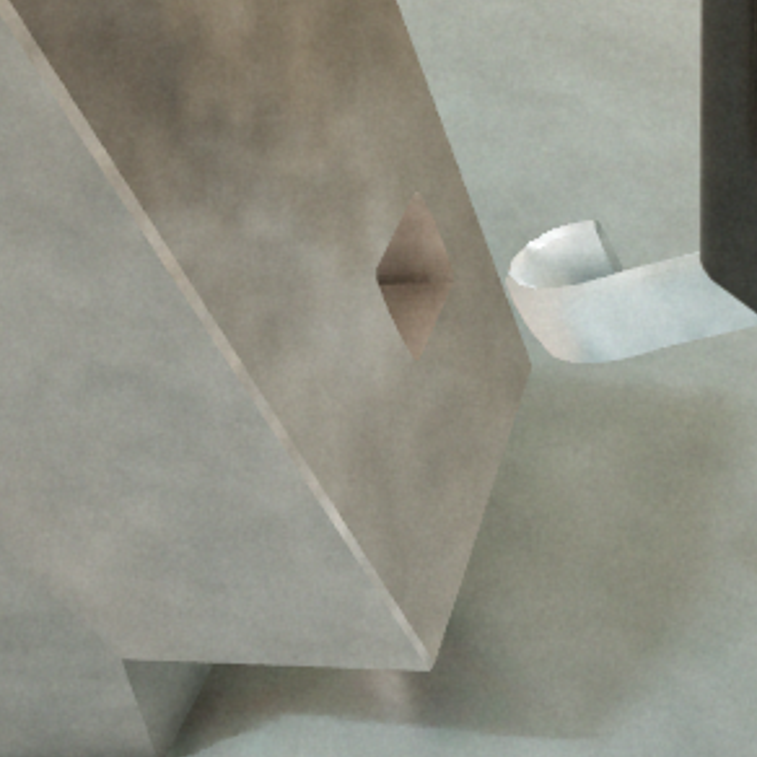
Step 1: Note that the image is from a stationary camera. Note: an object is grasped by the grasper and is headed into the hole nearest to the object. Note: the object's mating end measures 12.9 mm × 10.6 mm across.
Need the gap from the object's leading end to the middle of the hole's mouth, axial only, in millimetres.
10.6
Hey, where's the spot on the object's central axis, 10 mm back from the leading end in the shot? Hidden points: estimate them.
[610, 285]
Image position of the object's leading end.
[523, 305]
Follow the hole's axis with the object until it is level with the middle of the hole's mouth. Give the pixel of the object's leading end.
[431, 308]
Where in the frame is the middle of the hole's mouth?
[417, 275]
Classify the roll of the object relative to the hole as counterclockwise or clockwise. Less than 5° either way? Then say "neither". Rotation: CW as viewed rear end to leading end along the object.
neither
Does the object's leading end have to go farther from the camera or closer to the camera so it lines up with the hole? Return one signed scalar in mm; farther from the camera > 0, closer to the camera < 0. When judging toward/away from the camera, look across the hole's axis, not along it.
-3.0
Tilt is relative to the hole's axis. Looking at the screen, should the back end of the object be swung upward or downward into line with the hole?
downward
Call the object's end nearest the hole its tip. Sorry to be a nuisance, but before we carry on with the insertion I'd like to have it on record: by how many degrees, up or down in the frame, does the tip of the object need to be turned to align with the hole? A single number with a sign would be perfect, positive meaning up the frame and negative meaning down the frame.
+11°
